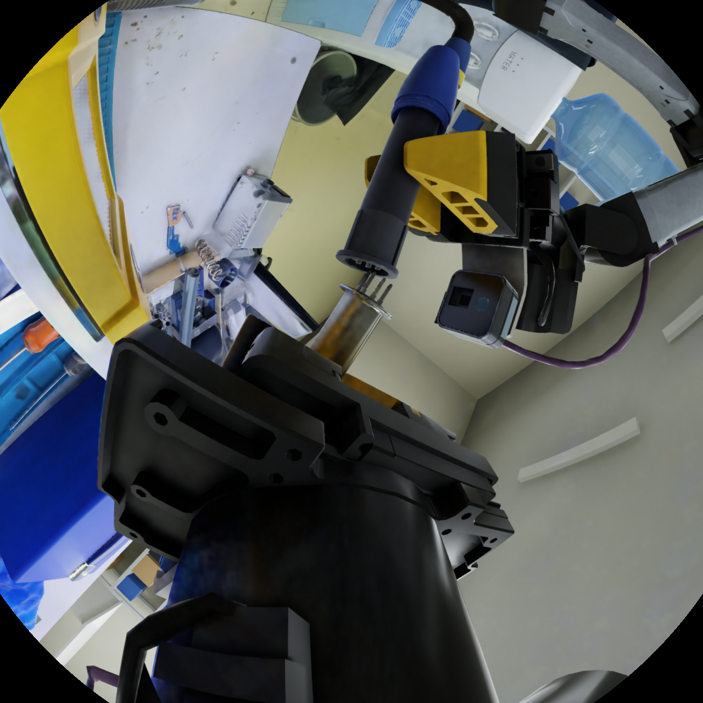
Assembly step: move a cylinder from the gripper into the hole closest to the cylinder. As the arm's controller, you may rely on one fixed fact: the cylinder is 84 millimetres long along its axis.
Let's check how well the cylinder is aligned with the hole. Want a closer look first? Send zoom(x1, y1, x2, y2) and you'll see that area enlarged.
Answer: zoom(300, 190, 480, 370)
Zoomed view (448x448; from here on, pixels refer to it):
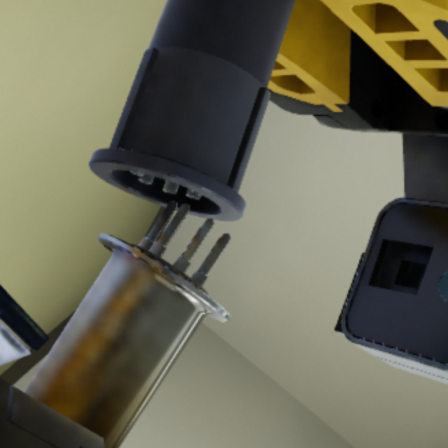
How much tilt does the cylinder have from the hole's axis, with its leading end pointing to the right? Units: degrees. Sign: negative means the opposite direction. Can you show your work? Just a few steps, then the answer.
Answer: Leading end at (202,219)
30 mm back along its center line: (115,352)
If it were straight, that would be at (149,369)
The difference has a component of 38.4 px to the left
At about 5.34 px/mm, that's 38.4 / 5.34 = 7.2 mm
Its back end leans asin(7.2 / 30) = 14° that way, so its leading end points to the right
Answer: 14
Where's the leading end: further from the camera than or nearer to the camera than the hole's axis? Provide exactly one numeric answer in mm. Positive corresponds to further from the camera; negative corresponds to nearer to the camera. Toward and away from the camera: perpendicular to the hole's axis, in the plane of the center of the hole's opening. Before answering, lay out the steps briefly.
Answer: Leading end at (202,219), hole at (165,192)
Gap along the axis ≈ 2.0 mm
Pushed straight in, it lands at (205,209)
Its miss has a component of 3.0 px further from the camera
Scale that way ≈ 1.01 px/mm
Offset = 3.0 / 1.01 = 3.0 mm
Answer: 3.0
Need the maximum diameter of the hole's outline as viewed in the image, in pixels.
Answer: 115
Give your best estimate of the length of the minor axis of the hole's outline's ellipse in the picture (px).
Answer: 22
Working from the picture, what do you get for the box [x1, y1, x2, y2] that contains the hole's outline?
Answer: [111, 170, 220, 213]
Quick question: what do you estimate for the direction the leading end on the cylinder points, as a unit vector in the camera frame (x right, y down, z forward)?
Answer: [0.55, -0.83, -0.08]
